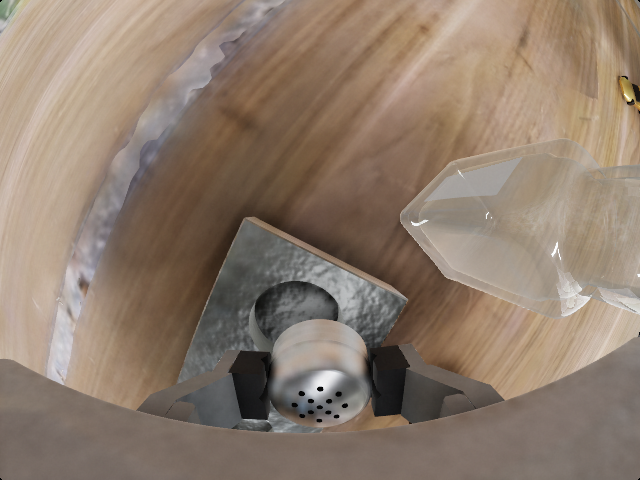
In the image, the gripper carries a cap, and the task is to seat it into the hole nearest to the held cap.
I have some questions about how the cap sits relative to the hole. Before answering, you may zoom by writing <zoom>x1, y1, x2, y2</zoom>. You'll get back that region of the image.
<zoom>220, 240, 440, 460</zoom>
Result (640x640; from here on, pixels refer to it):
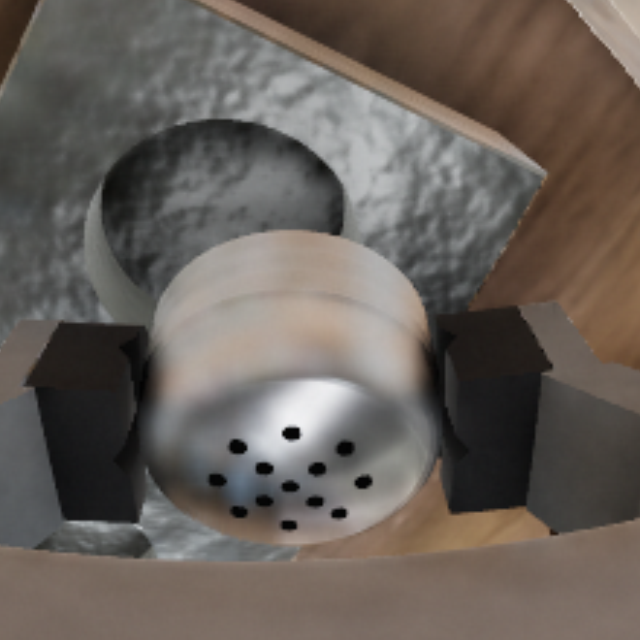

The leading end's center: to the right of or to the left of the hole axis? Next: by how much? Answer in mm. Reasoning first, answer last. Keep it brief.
Leading end at (290, 346), hole at (221, 252)
Gap along the axis ≈ 6.0 mm
Pushed straight in, it lands at (286, 322)
Its miss has a component of 59.8 px to the right
Scale that way ≈ 8.17 px/mm
Offset = 59.8 / 8.17 = 7.3 mm
So: right, 7.3 mm

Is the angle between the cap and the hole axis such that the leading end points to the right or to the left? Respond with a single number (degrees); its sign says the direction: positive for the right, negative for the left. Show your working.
Leading end at (290, 346)
20 mm back along its center line: (290, 468)
If it were straight, that would be at (305, 447)
The difference has a component of 16.7 px to the left
At about 10.34 px/mm, that's 16.7 / 10.34 = 1.6 mm
Its back end leans asin(1.6 / 20) = 5° that way, so its leading end points to the right
So: 5

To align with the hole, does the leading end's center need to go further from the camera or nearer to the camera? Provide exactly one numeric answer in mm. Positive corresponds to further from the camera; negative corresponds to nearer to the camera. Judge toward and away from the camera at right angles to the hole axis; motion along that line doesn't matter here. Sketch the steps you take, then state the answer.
Leading end at (290, 346), hole at (221, 252)
Gap along the axis ≈ 6.0 mm
Pushed straight in, it lands at (286, 322)
Its miss has a component of 74.3 px further from the camera
Scale that way ≈ 7.16 px/mm
Offset = 74.3 / 7.16 = 10.4 mm
So: -10.4

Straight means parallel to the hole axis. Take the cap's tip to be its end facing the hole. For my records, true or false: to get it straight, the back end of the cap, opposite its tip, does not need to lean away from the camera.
True
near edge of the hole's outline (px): (211, 119)
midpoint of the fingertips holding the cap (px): (290, 367)
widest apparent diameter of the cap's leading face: 275 px
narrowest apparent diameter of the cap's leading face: 209 px
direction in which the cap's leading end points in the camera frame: [0.00, -0.24, 0.97]
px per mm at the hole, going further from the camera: 7.5
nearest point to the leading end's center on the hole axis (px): (221, 273)
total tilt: 9°
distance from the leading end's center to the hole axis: 12.7 mm
